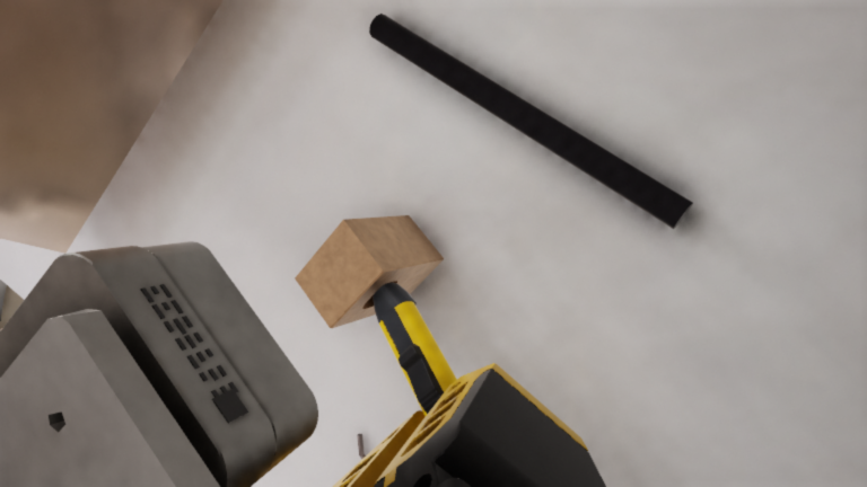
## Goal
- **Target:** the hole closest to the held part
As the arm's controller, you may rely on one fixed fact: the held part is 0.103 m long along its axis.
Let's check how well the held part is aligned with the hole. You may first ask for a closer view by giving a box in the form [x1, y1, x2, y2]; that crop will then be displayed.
[320, 240, 520, 440]
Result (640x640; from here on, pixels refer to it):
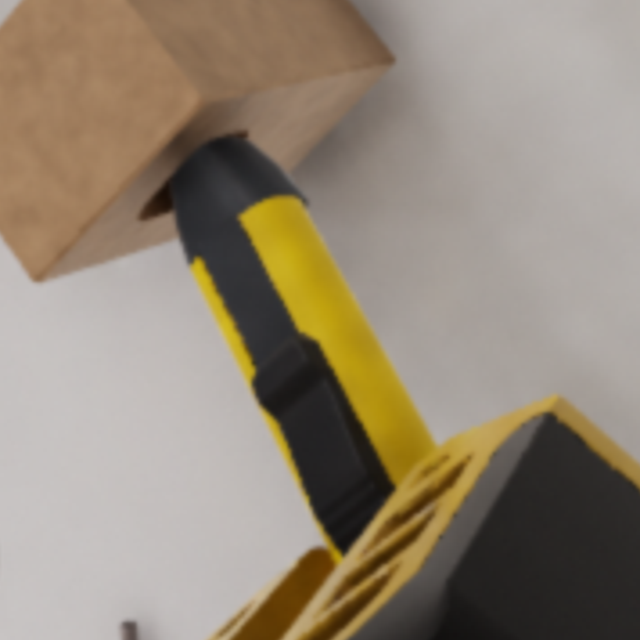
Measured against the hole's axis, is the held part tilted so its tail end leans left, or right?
Left
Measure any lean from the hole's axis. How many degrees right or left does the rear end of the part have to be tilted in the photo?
8° right.
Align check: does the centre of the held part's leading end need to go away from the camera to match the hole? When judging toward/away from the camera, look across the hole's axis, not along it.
Yes
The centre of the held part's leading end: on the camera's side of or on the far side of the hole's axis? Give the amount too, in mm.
9.6 mm to the camera's side
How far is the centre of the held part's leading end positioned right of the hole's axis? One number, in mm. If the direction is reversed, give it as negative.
+2.5
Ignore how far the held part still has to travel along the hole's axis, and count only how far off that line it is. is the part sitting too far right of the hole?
yes
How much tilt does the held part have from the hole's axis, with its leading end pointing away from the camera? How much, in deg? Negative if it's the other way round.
+10
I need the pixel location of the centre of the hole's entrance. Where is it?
(193, 176)
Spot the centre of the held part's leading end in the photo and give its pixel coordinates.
(208, 159)
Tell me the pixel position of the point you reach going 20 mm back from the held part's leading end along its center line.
(289, 311)
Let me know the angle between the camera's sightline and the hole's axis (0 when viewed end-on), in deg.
75
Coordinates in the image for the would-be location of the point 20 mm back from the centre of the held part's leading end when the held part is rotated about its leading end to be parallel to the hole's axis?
(317, 303)
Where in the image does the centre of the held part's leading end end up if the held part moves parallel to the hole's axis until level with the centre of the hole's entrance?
(197, 144)
